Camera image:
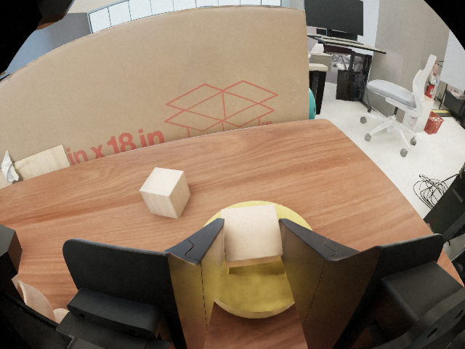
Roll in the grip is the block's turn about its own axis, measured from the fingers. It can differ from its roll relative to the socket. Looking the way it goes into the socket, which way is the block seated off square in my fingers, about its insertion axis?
Counterclockwise

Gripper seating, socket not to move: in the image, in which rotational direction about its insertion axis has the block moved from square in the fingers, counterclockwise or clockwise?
Counterclockwise

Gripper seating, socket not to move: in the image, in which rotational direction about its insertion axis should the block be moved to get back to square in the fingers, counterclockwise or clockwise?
Clockwise

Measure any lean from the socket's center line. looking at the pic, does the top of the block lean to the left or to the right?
right

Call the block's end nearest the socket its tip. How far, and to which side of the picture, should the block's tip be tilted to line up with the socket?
4° to the right

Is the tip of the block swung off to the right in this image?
No.

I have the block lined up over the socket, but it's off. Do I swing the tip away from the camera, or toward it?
Toward the camera.

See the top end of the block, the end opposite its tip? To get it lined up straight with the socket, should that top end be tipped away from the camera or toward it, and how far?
Away from the camera, 11 degrees.

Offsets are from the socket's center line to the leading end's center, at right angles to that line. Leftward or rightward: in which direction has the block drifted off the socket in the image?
Leftward

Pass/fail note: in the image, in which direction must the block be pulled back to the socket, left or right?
Right

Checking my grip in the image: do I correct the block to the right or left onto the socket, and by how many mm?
Right, 5.1 mm

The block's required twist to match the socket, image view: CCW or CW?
CW
